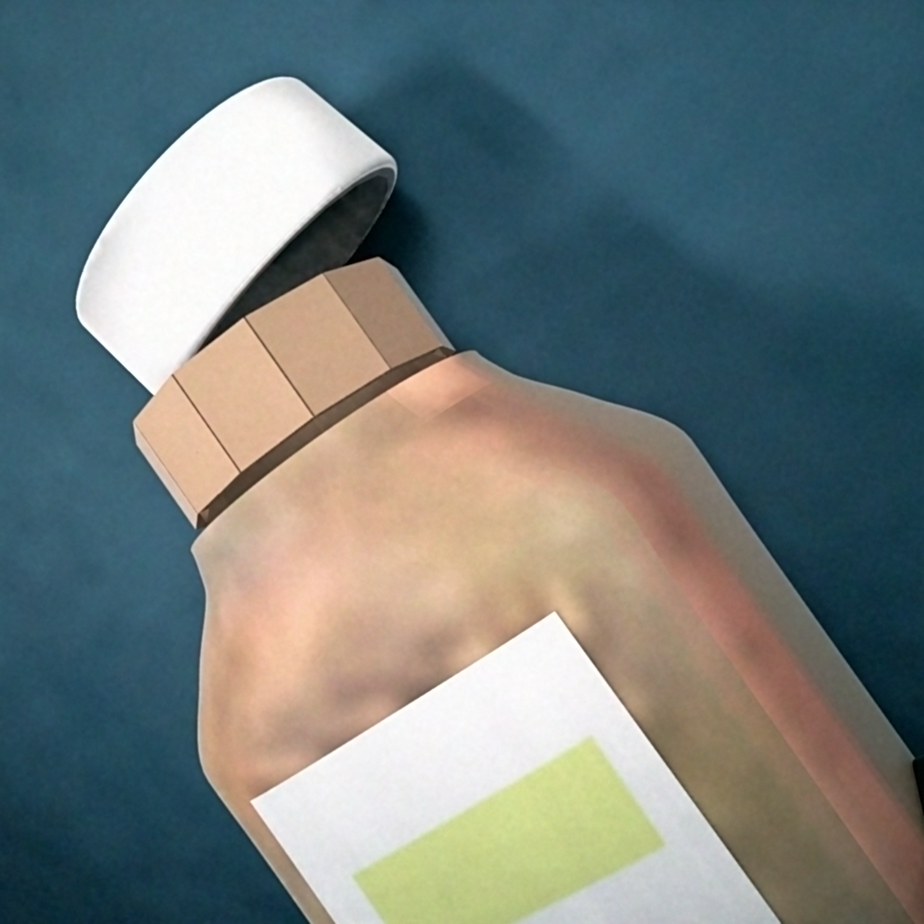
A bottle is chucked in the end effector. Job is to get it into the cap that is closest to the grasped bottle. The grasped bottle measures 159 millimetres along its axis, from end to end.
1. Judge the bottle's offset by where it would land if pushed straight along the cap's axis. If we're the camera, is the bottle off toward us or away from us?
toward us
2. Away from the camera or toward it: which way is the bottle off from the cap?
toward
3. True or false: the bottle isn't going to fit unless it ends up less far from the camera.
False
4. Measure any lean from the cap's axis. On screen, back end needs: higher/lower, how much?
Higher, 12°
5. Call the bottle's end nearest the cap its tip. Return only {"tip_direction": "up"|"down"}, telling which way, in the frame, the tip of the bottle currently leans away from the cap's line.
{"tip_direction": "up"}
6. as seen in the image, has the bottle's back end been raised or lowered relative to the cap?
it's been lowered.
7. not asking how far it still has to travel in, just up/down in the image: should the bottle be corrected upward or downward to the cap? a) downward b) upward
b
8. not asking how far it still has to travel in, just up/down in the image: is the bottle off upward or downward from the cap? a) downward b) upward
a
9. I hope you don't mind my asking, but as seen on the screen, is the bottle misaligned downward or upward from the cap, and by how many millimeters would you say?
Downward, 7.3 mm
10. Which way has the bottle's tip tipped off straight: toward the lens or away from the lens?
Away from the lens, by 6°.
